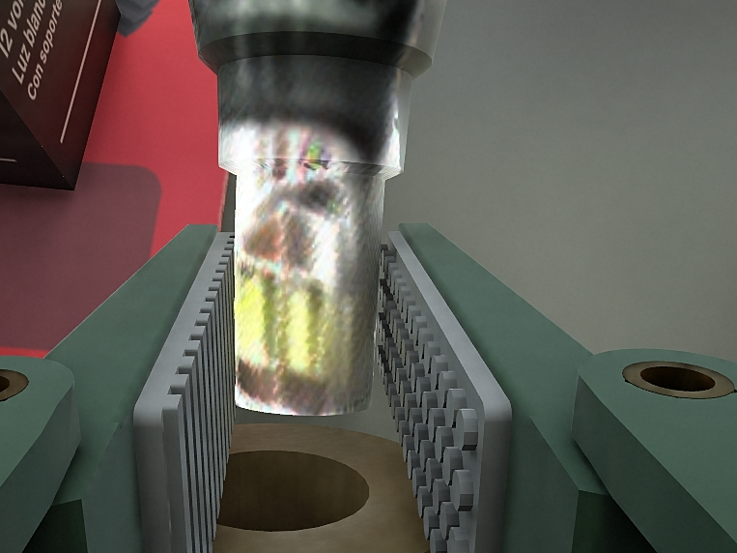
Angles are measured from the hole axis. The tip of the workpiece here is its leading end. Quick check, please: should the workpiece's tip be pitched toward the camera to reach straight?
No

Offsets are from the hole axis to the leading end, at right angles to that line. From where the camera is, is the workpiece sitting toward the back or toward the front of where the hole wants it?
back

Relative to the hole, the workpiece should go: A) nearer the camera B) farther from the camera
A

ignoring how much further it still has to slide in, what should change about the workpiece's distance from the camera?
make it closer

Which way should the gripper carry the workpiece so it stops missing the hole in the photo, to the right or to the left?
It should carry it to the left.
